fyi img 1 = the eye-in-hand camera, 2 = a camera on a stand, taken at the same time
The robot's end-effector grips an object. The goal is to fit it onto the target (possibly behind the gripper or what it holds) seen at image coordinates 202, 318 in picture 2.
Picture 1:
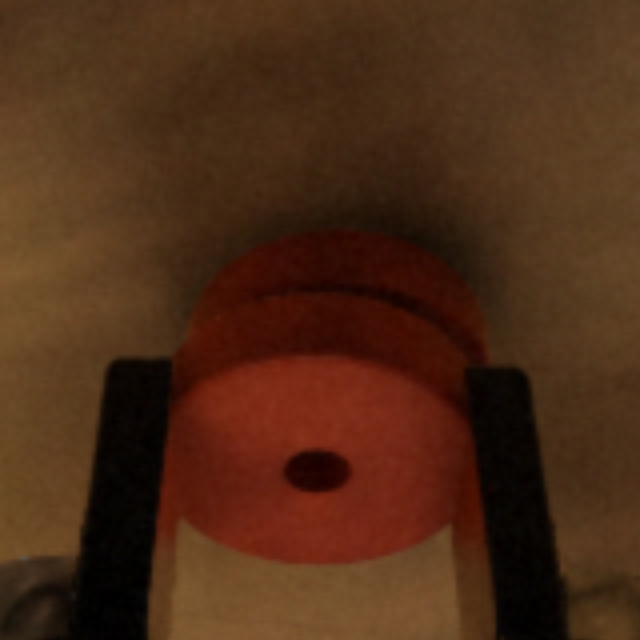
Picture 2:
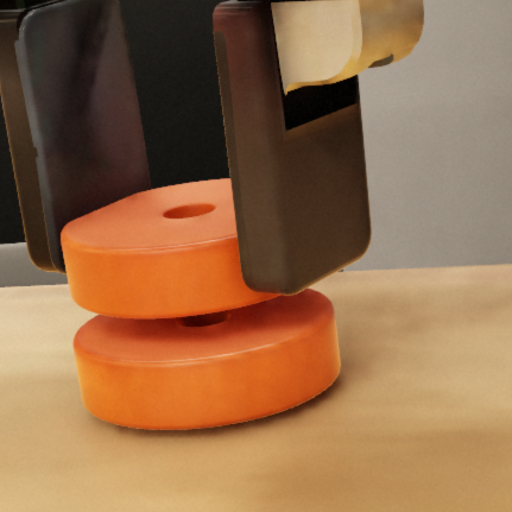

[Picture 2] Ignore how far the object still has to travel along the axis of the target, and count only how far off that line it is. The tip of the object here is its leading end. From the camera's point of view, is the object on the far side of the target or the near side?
The far side
